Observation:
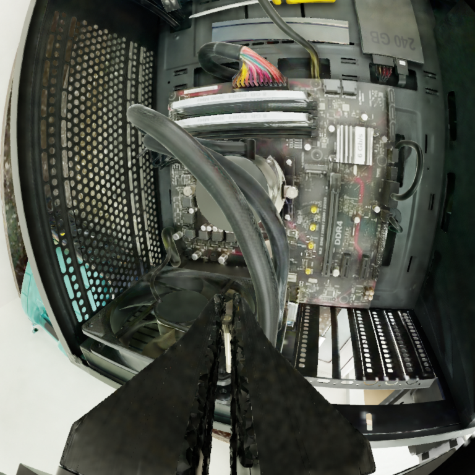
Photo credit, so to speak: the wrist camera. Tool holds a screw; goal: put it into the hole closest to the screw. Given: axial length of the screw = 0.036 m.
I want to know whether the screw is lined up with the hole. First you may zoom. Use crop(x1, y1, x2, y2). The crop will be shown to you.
crop(200, 320, 300, 420)
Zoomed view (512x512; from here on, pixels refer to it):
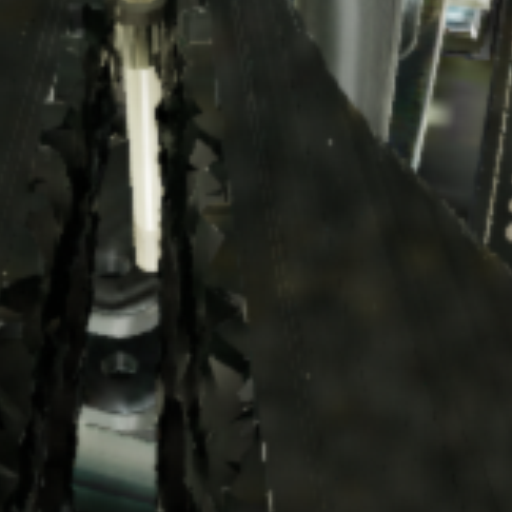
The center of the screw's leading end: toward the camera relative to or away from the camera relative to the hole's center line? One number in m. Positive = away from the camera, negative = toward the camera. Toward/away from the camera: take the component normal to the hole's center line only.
-0.007
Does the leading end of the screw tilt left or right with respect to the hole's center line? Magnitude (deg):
right, 0.3 deg
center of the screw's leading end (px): (153, 261)
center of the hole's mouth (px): (110, 264)
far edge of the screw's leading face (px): (152, 249)
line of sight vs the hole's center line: 39.7 deg
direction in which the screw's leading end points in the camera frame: [0.02, 0.95, 0.32]
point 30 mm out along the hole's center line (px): (95, 68)
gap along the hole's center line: 0.009 m
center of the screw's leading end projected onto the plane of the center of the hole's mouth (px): (156, 312)
